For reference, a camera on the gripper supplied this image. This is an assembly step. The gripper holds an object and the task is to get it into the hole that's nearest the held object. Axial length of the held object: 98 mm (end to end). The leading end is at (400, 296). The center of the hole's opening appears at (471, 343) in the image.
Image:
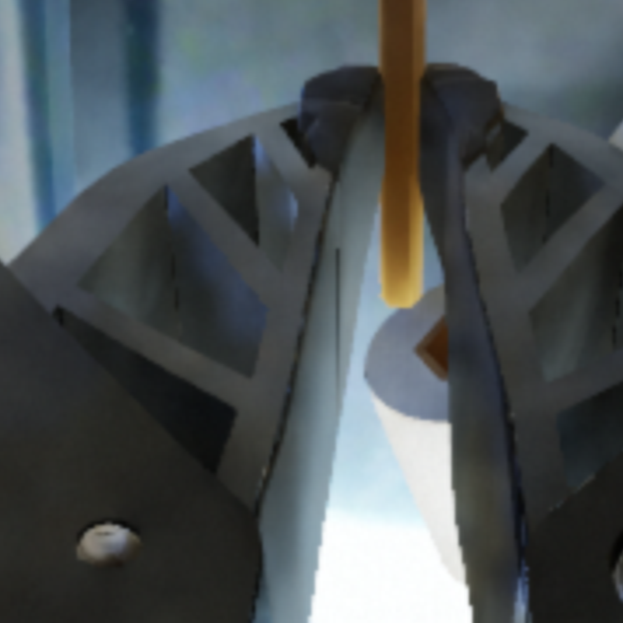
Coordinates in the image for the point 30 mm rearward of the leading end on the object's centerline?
(401, 77)
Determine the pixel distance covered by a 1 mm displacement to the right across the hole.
9.1
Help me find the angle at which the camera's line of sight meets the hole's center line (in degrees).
48°
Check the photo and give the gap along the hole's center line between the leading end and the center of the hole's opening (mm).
2.8 mm
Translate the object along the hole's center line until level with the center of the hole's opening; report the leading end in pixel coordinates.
(406, 313)
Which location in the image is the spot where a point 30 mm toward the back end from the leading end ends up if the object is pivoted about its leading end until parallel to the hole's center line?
(326, 84)
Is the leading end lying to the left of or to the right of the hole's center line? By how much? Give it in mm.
Left, 5.9 mm
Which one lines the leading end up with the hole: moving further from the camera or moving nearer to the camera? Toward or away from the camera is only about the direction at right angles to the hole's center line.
Nearer
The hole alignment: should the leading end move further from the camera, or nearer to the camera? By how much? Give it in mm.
Nearer, 8.9 mm
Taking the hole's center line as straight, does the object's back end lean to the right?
Yes
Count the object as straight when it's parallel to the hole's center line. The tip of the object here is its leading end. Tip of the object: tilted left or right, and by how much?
Left by 15°
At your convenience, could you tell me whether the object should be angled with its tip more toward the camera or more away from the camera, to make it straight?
Toward
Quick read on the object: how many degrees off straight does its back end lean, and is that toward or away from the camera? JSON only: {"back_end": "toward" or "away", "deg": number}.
{"back_end": "toward", "deg": 3}
